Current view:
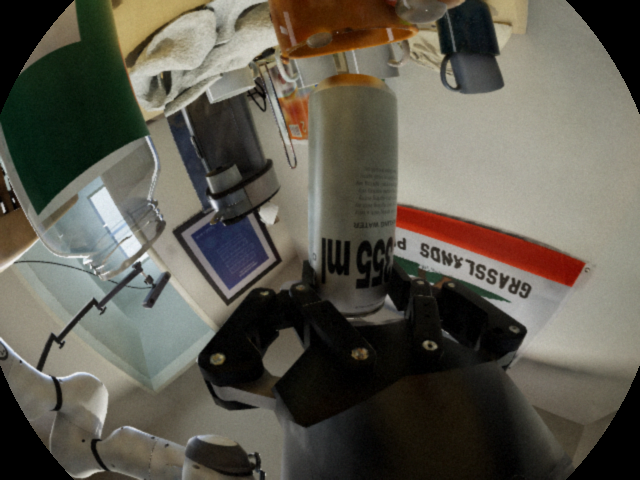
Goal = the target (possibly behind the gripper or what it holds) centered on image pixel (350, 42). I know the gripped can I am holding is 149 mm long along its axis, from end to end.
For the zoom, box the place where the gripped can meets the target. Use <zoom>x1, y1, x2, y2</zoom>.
<zoom>100, 0, 490, 390</zoom>
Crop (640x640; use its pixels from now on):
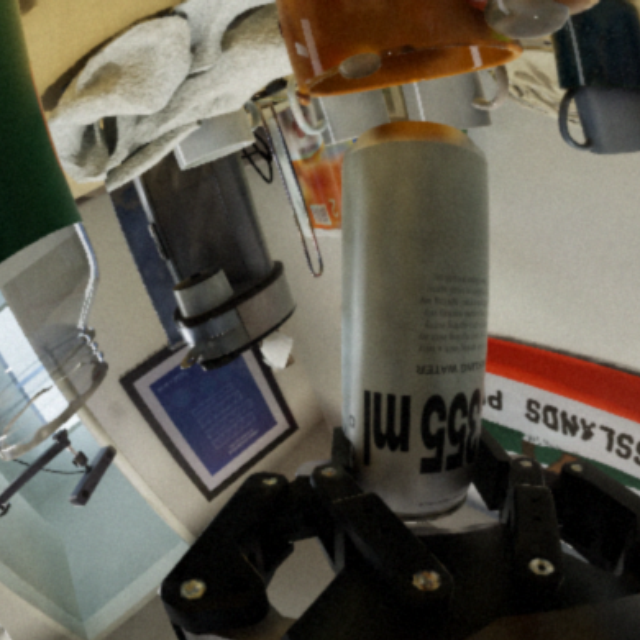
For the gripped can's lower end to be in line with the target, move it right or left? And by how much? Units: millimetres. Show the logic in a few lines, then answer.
Leading end at (414, 142), target at (410, 70)
Gap along the axis ≈ 30.3 mm
Pushed straight in, it lands at (396, 74)
Its miss has a component of 15.1 px left
Scale that way ≈ 2.57 px/mm
Offset = 15.1 / 2.57 = 5.9 mm
So: Right, 5.9 mm
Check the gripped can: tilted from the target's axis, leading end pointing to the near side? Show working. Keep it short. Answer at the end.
If it were straight, the gripped can would be seen about 92° from end-on
It's seen about 67° from end-on
Its back end leans 92 - 67 = 25° to the near side, so its leading end points to the far side
So: No
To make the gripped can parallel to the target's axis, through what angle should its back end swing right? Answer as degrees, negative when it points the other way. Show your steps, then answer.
Leading end at (414, 142)
50 mm back along its center line: (415, 260)
If it were straight, that would be at (438, 253)
The difference has a component of 21.5 px left
At about 2.38 px/mm, that's 21.5 / 2.38 = 9.0 mm
Its back end leans asin(9.0 / 50) = 10° that way, so its leading end points right
So: 10
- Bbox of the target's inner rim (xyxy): [309, 45, 513, 95]
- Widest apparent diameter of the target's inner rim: 207 px
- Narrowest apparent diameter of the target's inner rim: 30 px
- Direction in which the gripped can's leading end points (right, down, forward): [0.00, -0.97, -0.25]
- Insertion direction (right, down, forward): [-0.26, -0.77, -0.58]
